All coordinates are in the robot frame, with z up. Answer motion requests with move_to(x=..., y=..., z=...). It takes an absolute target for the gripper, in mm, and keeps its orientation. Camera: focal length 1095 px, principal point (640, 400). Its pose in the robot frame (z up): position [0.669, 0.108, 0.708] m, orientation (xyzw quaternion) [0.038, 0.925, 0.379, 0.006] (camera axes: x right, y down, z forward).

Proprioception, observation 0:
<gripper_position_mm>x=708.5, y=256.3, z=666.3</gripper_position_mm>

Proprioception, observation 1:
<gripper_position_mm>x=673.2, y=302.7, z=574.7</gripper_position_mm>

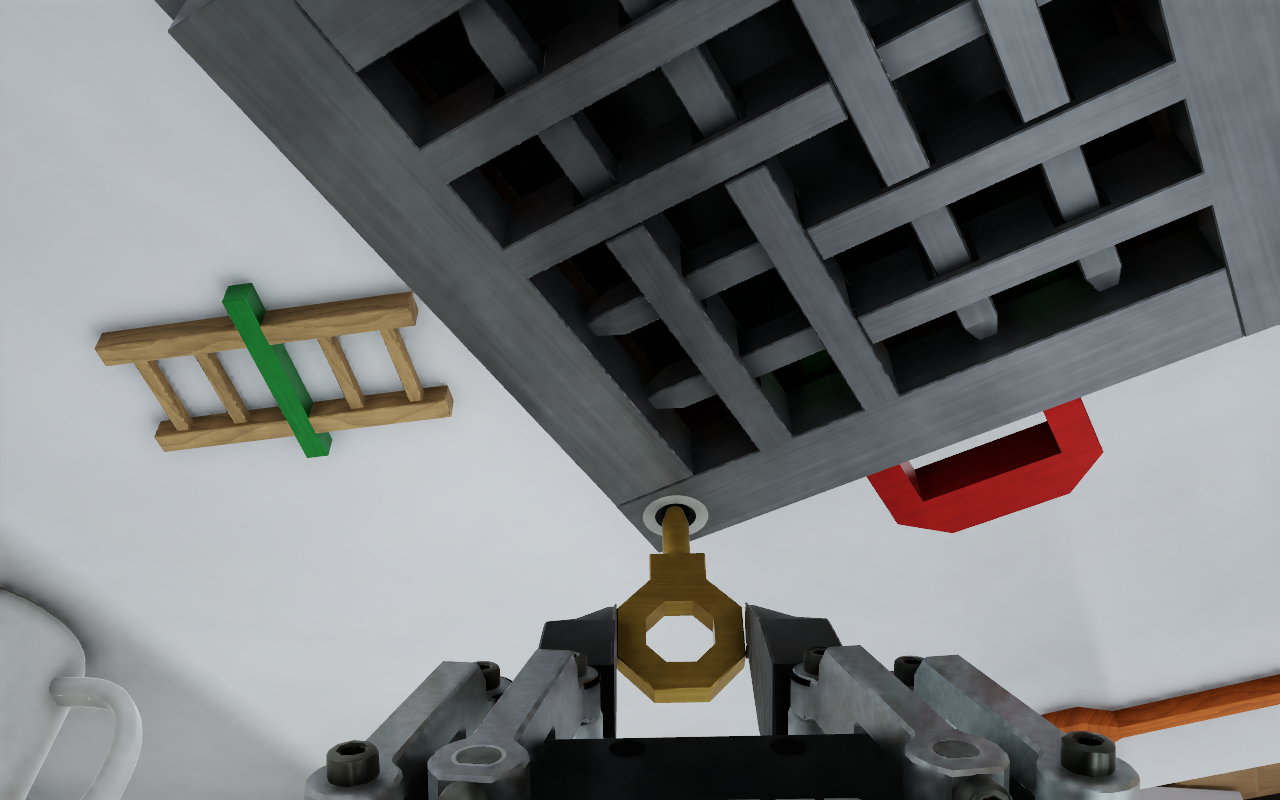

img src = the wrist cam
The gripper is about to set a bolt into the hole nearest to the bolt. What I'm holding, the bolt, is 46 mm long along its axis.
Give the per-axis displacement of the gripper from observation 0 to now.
x=-35.3, y=46.4, z=-91.6
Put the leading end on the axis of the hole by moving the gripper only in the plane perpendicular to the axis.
move_to(x=673.1, y=306.0, z=574.7)
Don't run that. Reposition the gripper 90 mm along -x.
move_to(x=583.2, y=302.7, z=574.7)
